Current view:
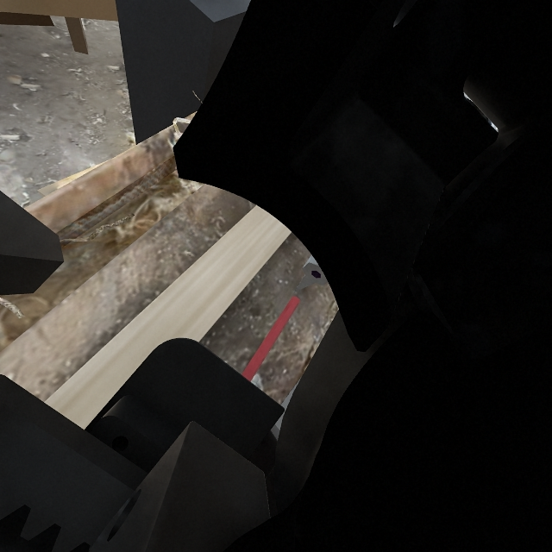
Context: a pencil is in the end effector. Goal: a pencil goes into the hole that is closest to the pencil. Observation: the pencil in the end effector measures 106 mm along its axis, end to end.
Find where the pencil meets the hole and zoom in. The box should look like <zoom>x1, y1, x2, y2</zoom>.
<zoom>260, 240, 360, 340</zoom>
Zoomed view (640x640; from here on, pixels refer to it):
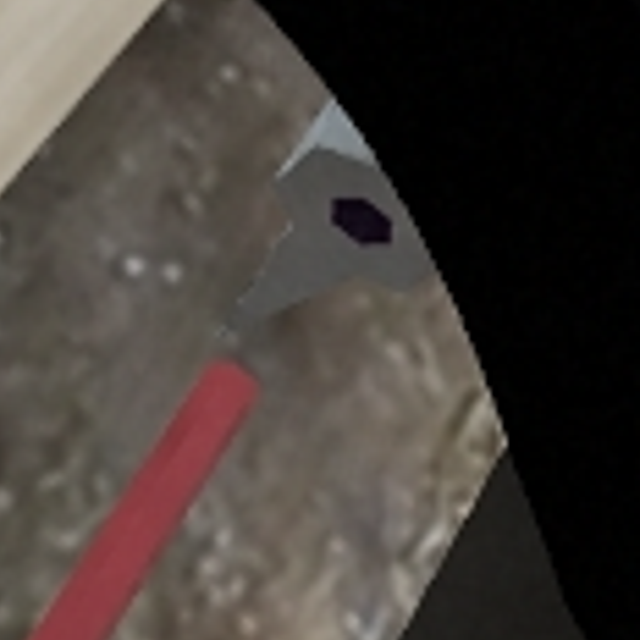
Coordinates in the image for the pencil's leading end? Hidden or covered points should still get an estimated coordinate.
[234, 380]
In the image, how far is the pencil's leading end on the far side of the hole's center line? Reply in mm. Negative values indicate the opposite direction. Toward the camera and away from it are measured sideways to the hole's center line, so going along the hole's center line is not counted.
4
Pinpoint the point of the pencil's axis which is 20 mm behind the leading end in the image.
[131, 541]
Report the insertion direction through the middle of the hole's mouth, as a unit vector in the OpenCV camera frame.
[0.53, -0.69, 0.50]
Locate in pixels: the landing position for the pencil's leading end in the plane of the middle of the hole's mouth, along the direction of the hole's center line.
[334, 228]
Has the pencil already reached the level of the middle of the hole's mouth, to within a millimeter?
No
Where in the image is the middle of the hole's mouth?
[361, 221]
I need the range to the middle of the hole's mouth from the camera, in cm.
15.9 cm
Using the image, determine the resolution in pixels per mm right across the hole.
9.7
